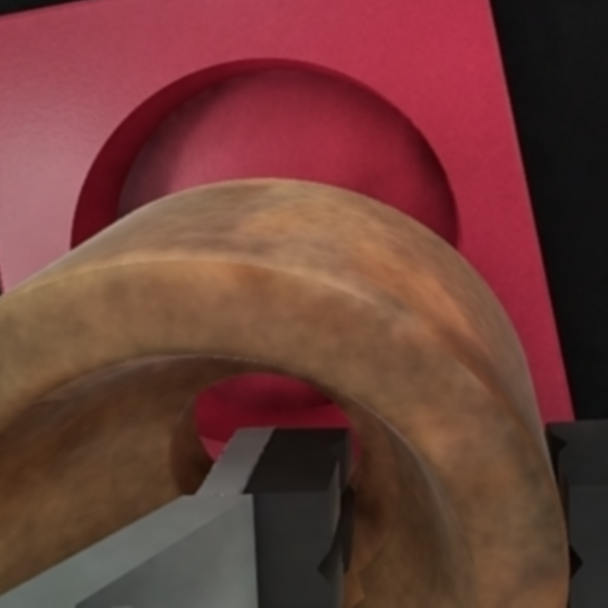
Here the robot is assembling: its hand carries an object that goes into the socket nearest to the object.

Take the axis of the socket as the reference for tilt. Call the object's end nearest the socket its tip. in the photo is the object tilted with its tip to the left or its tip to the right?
right
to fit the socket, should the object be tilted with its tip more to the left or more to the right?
left
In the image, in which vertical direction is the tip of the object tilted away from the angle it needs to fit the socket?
Up
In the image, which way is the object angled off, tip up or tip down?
Tip up
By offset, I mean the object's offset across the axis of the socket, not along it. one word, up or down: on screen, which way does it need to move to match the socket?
up
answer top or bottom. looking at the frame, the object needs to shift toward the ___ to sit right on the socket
top
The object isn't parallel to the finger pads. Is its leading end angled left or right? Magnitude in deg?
Hard to tell from this view: probably between 26° left and 14° right. I'd look again from closer, or from another side.
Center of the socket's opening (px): (268, 252)
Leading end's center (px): (282, 418)
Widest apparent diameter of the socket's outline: 393 px
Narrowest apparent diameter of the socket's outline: 386 px
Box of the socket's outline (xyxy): [69, 57, 462, 447]
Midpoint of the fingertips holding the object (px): (449, 467)
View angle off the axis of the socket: 16°
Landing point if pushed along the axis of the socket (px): (315, 356)
